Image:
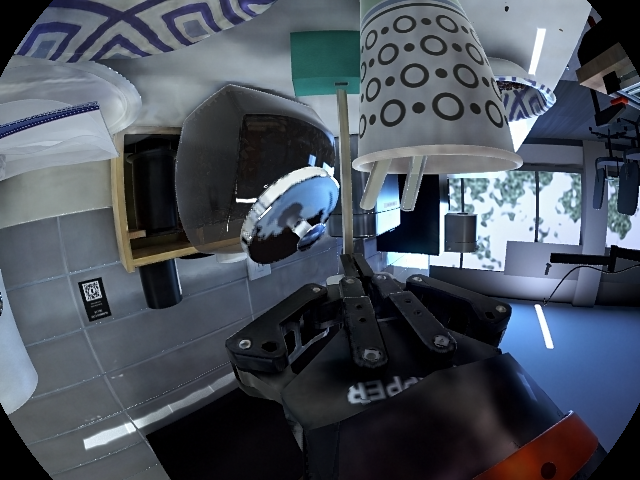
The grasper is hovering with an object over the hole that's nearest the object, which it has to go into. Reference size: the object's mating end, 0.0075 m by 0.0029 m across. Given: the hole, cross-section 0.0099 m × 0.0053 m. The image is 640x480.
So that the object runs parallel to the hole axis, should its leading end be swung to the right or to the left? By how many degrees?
Left, 1.2°

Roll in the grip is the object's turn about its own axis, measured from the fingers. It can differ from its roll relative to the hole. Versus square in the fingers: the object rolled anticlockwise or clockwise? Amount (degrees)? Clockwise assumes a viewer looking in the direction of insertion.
Hard to tell from this view: probably between 37.0° clockwise and 8.0° anticlockwise. I'd look again from closer, or from another side.

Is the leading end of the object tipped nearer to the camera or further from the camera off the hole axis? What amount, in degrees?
Further, 1.5°

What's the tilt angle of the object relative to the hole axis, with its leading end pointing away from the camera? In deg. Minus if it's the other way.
1.5

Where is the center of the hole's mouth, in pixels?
(341, 83)

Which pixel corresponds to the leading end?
(341, 90)

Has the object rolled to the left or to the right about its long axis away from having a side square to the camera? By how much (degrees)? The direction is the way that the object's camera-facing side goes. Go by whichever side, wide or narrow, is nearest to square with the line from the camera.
Hard to tell from this view: probably between 11.0° right and 56.0° right. A closer look or another angle would help.

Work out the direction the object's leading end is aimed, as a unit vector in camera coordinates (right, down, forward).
[-0.04, -0.99, -0.15]

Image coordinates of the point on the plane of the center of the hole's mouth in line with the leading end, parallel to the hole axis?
(340, 82)

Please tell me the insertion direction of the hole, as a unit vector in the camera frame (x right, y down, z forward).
[-0.06, -0.98, -0.17]

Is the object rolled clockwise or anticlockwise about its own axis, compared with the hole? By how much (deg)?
Unclear from this view: somewhere between 36.0° clockwise and 9.0° anticlockwise. I'd look again from closer, or from another side.
